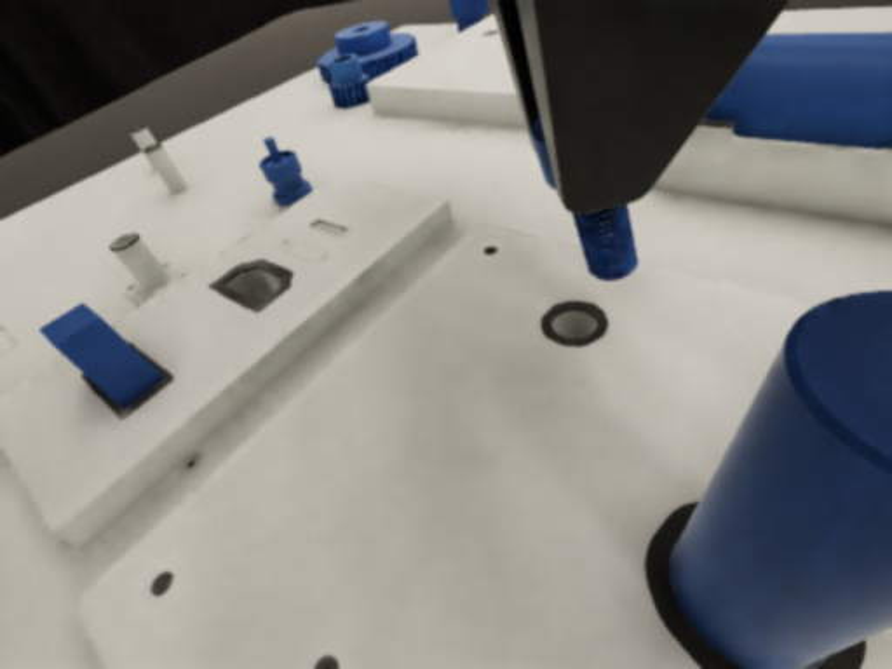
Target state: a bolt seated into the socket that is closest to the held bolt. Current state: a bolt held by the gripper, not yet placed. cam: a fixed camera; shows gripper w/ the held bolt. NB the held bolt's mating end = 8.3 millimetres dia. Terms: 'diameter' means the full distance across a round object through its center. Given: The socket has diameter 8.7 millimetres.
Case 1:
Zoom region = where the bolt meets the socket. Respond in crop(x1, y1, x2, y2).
crop(480, 160, 690, 370)
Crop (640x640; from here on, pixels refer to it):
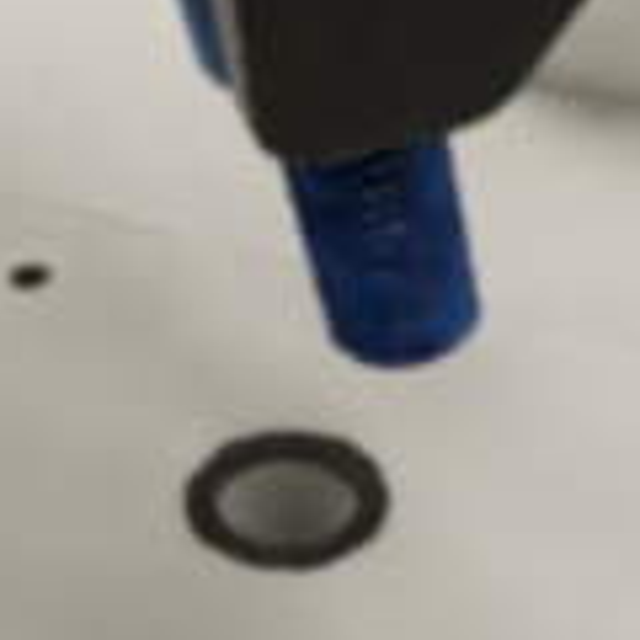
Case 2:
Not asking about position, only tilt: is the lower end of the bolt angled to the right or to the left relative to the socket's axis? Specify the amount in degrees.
Right, 13°
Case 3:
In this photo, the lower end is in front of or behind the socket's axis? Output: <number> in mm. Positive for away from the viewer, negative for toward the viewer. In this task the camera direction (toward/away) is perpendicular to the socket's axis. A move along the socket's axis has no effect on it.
+2.2
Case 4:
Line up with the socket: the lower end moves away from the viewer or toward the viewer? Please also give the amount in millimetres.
Toward, 2.2 mm
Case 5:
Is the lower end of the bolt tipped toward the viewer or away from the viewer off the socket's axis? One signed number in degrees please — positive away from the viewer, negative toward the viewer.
+6
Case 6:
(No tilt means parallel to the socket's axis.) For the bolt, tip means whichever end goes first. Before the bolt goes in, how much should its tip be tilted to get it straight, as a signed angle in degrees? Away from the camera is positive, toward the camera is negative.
-6°
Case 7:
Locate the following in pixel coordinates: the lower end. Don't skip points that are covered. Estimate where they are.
[403, 320]
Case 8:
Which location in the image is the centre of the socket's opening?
[285, 497]
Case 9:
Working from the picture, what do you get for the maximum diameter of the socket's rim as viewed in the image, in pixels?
142 px
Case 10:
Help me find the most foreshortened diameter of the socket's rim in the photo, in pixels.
95 px
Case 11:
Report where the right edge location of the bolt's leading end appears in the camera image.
[482, 308]
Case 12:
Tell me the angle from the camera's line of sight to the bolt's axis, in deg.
47°
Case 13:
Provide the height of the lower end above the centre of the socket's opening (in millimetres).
12.7 mm
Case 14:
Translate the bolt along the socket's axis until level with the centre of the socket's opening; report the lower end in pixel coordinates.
[387, 478]
